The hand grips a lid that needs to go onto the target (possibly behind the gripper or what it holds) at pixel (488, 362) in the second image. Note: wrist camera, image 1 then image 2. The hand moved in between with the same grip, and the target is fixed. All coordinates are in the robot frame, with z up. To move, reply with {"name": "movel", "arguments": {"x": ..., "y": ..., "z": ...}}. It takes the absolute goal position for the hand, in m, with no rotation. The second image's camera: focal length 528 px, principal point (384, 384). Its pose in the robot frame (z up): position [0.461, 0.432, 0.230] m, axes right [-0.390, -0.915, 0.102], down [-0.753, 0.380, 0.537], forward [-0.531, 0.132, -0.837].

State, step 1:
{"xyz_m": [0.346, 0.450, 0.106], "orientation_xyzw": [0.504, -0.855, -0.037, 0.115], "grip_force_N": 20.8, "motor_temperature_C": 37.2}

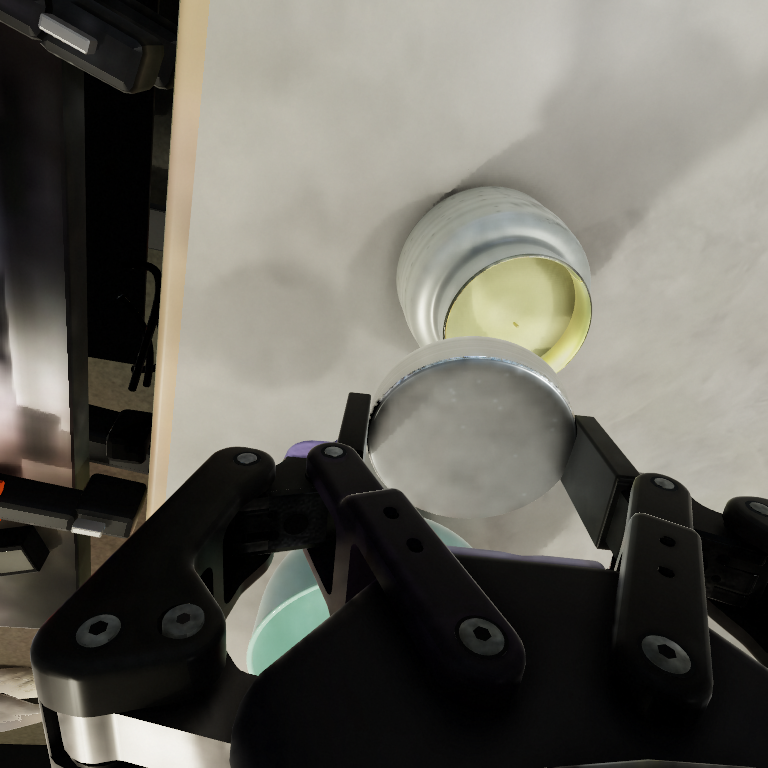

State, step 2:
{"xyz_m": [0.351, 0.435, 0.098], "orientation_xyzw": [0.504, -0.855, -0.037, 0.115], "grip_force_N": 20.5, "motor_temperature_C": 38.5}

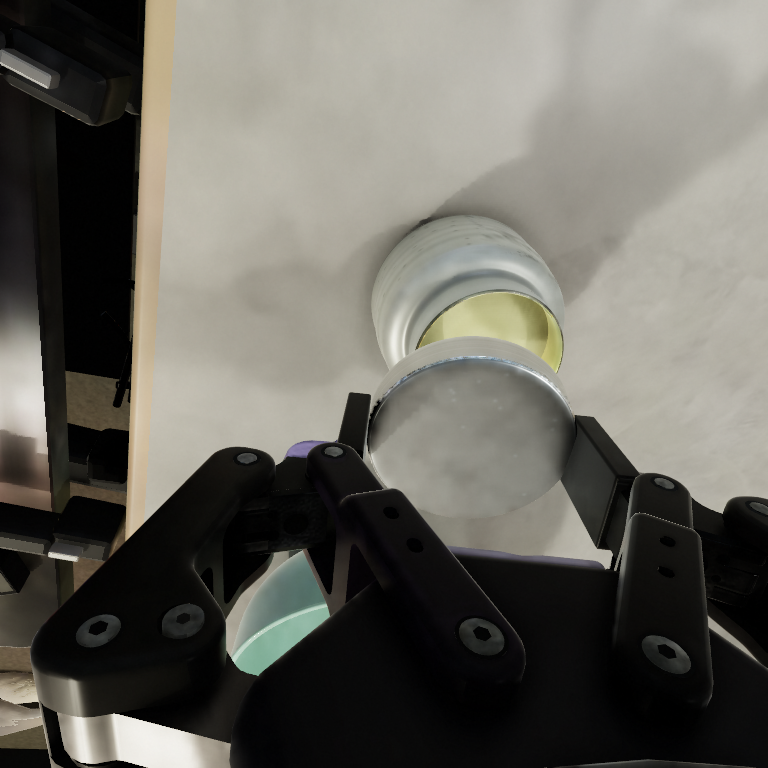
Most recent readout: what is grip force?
20.5 N
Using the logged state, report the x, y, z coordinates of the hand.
[0.351, 0.435, 0.098]
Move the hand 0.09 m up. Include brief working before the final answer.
Now at [0.351, 0.435, 0.098]
Move by [0.000, 0.000, 0.090]
x: 0.351 + 0.000 = 0.351
y: 0.435 + 0.000 = 0.435
z: 0.098 + 0.090 = 0.188
Answer: {"name": "movel", "arguments": {"x": 0.351, "y": 0.435, "z": 0.188}}
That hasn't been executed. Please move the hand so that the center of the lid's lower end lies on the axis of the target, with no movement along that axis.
{"name": "movel", "arguments": {"x": 0.345, "y": 0.419, "z": 0.098}}
